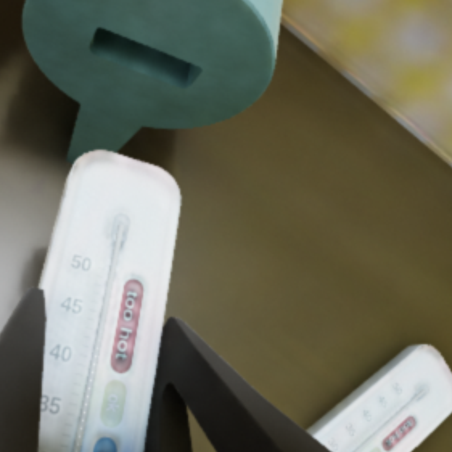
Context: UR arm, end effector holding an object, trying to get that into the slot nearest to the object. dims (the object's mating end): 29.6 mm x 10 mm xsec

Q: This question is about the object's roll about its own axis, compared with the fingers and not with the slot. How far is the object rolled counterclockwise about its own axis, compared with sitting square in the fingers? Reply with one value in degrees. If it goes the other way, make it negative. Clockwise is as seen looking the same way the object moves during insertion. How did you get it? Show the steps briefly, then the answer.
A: Across its leading end, its midline runs from (89, 152) to (166, 177)
Square in the fingers, that would run from (89, 151) to (166, 177)
So it's rolled about 2° counterclockwise
=> 2
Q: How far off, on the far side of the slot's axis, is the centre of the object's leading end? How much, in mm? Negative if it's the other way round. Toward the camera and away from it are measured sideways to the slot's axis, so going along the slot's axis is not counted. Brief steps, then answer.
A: Leading end at (128, 165), slot at (144, 60)
Gap along the axis ≈ 30.5 mm
Pushed straight in, it lands at (150, 73)
Its miss has a component of 11.4 px to the far side
Scale that way ≈ 2.23 px/mm
Offset = 11.4 / 2.23 = 5.1 mm
=> 5.1
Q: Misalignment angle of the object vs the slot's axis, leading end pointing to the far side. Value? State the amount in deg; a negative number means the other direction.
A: 2
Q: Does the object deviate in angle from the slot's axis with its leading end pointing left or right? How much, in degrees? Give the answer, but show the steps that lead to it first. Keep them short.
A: Leading end at (128, 165)
50 mm back along its center line: (89, 355)
If it were straight, that would be at (83, 355)
The difference has a component of 5.6 px right
At about 4.42 px/mm, that's 5.6 / 4.42 = 1.3 mm
Its rear end leans asin(1.3 / 50) = 1° that way, so its leading end points left
=> Left, 1°
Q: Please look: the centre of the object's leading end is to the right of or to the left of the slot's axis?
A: Right
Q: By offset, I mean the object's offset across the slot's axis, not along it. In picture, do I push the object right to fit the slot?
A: No
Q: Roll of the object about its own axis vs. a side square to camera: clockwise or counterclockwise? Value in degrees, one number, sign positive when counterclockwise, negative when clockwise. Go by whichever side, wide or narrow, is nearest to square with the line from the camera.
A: -12
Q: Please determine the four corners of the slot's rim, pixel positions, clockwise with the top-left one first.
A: (97, 25), (204, 68), (186, 90), (86, 52)
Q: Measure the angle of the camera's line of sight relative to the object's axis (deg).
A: 61°
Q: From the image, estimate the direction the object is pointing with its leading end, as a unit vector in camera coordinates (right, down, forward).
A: [0.17, -0.89, 0.43]
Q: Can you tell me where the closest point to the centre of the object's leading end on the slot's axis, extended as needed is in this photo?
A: (122, 154)
